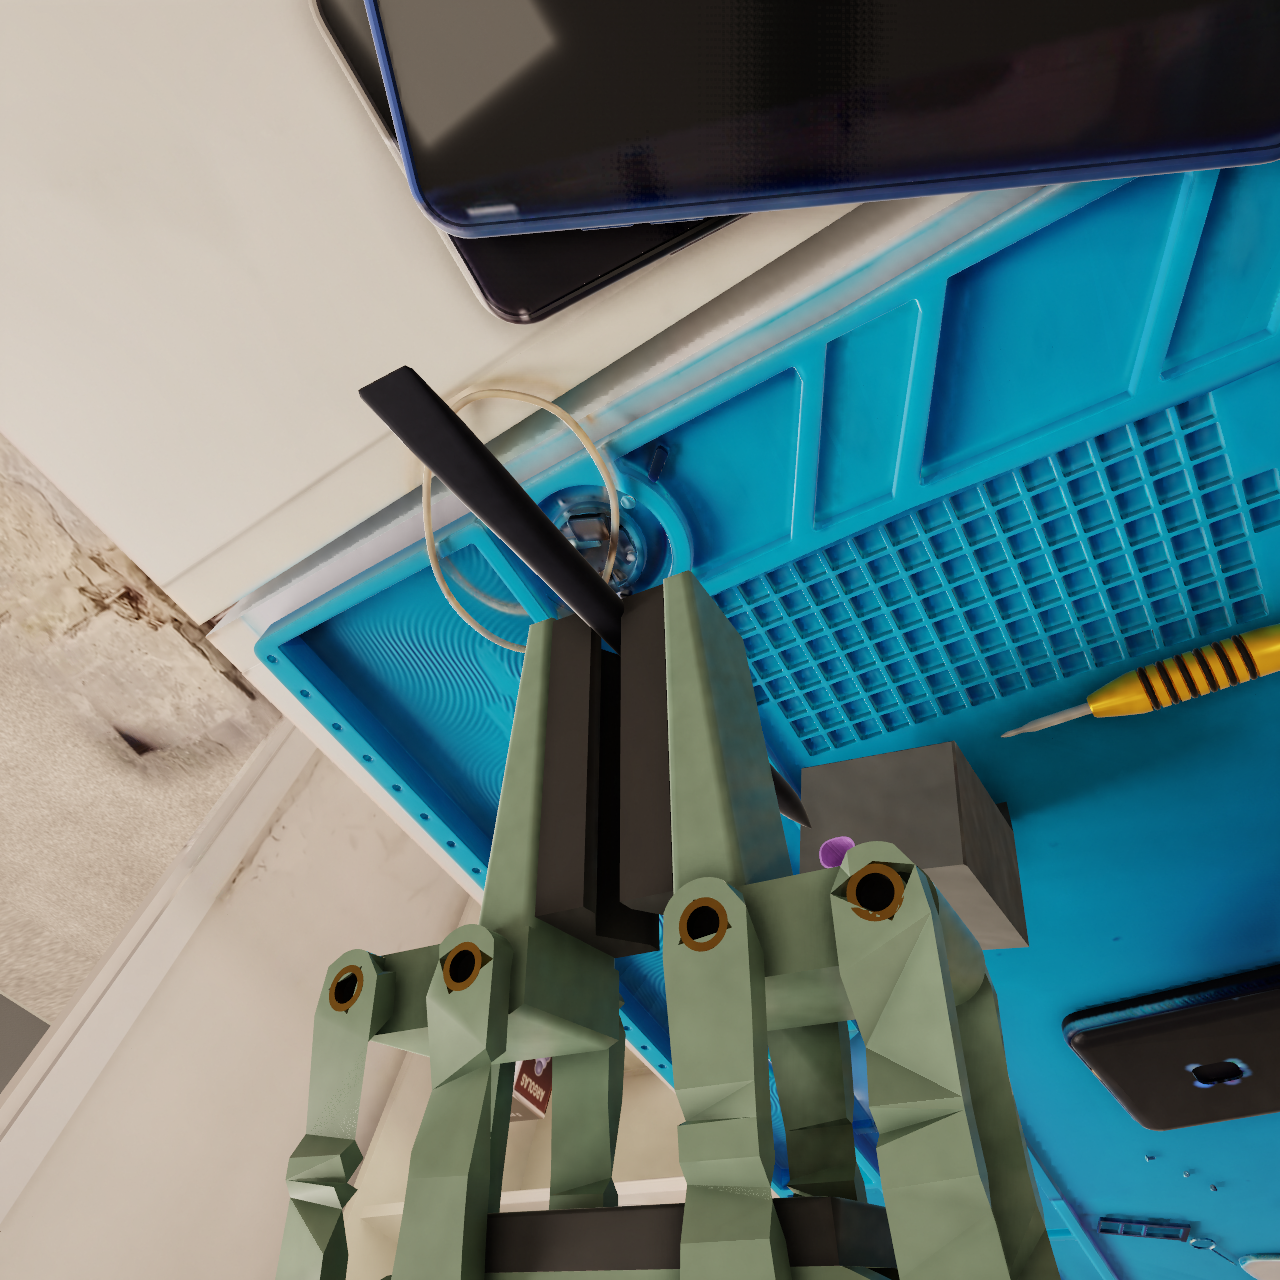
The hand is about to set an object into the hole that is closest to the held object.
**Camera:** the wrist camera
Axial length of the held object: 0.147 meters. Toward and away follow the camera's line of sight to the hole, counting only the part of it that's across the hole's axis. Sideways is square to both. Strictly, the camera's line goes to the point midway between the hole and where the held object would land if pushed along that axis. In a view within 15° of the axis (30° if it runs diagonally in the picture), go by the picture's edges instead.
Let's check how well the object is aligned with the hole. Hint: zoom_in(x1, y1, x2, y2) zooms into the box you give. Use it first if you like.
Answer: zoom_in(750, 750, 900, 900)
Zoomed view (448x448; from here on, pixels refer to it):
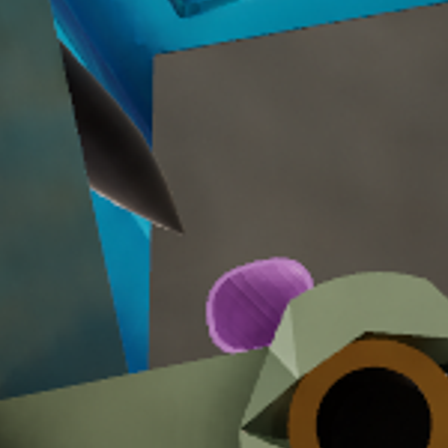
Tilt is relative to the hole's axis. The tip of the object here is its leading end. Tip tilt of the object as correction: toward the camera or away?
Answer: As correction, the tip should be tilted 6.4° toward the camera.
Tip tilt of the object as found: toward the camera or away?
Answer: As found, the tip is tilted 6.4° away from the camera.
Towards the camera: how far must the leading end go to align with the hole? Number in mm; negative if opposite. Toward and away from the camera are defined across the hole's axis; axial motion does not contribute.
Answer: -3
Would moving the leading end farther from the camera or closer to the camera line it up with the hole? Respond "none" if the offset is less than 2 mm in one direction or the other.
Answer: farther
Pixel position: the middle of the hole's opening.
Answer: [260, 305]
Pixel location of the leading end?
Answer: [181, 231]
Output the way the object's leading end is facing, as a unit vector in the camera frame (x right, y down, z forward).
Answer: [0.48, 0.51, 0.71]
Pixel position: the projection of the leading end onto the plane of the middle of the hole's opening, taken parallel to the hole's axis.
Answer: [277, 329]
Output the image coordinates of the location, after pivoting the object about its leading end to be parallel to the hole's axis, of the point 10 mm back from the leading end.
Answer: [127, 176]
